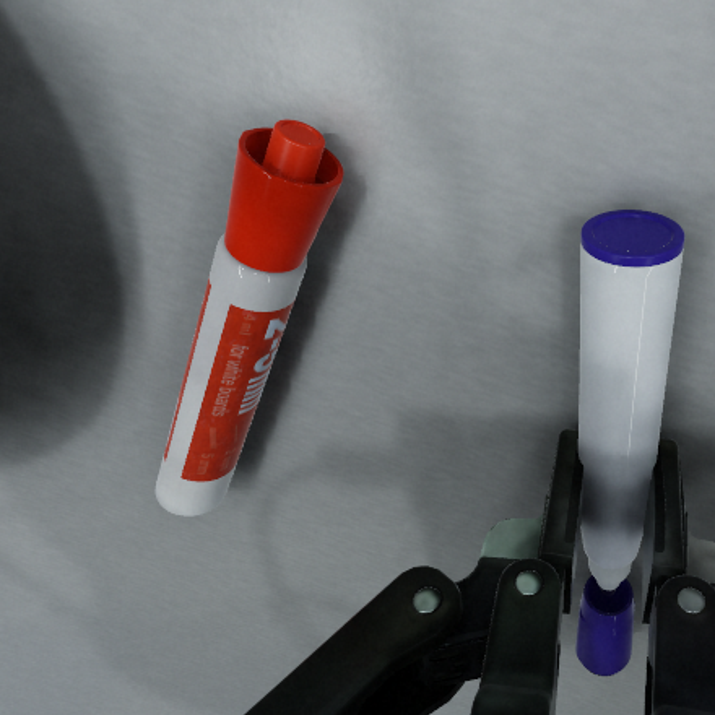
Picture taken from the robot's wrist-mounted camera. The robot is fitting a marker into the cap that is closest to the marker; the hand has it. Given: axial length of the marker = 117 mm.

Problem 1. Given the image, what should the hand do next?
It's lined up and straight, so guide it straight in.
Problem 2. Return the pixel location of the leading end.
[609, 591]
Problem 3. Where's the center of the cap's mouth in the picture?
[608, 592]
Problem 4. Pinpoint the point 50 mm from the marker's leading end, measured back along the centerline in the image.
[617, 478]
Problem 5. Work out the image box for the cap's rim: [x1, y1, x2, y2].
[587, 572, 629, 612]
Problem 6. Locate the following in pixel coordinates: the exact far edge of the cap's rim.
[610, 573]
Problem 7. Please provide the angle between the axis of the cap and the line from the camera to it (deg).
32°
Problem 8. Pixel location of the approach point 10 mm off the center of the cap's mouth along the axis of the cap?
[610, 571]
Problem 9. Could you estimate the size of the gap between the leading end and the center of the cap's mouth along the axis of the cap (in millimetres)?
0.2 mm
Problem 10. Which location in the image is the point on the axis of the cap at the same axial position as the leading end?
[608, 591]
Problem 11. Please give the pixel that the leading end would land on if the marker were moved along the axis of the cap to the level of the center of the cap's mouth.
[609, 592]
